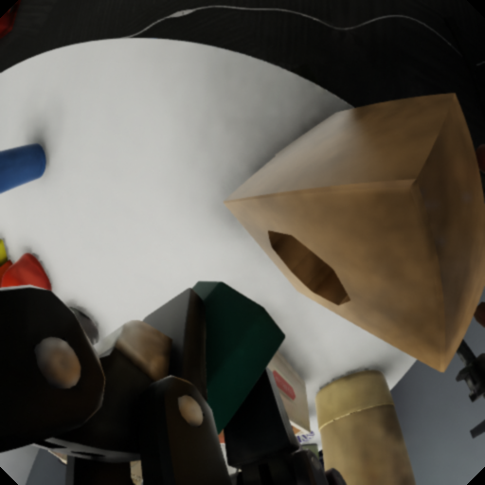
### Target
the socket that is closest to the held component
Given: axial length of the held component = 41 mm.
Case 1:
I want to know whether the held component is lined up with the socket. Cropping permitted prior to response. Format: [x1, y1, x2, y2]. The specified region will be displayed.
[200, 200, 430, 430]
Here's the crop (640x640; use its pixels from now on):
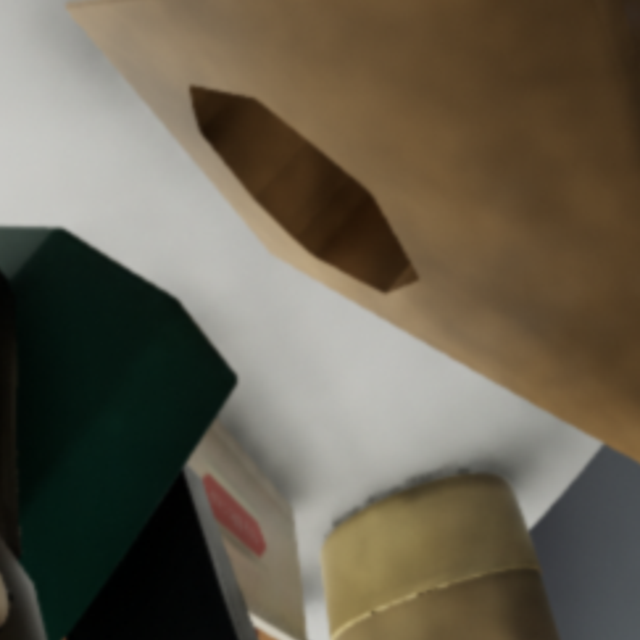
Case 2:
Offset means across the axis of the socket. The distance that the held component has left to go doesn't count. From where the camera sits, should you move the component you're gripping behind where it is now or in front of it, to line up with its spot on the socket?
In front
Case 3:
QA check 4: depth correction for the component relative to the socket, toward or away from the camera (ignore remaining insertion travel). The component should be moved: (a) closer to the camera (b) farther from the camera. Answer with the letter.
a
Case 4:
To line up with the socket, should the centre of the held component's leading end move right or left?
right
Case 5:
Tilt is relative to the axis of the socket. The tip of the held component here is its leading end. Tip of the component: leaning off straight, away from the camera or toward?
Away
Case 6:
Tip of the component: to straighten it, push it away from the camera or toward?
Toward
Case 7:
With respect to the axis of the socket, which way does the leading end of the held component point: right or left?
left
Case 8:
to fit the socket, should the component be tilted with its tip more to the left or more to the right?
right
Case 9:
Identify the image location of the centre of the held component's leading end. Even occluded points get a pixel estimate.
[116, 320]
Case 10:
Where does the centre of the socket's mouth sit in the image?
[299, 199]
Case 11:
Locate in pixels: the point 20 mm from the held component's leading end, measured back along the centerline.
[28, 434]
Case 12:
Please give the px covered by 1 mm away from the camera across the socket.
1.9
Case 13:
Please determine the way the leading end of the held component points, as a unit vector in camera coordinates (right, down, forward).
[0.56, -0.62, 0.55]
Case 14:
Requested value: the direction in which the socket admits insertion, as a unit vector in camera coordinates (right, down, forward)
[0.71, -0.69, 0.15]
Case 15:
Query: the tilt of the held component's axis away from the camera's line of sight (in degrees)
71 deg
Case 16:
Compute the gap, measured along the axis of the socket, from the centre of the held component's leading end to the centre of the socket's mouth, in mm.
29 mm
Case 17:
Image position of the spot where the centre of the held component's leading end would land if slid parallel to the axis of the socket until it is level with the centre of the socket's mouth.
[261, 174]
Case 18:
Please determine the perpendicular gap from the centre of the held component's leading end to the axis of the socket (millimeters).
8 mm
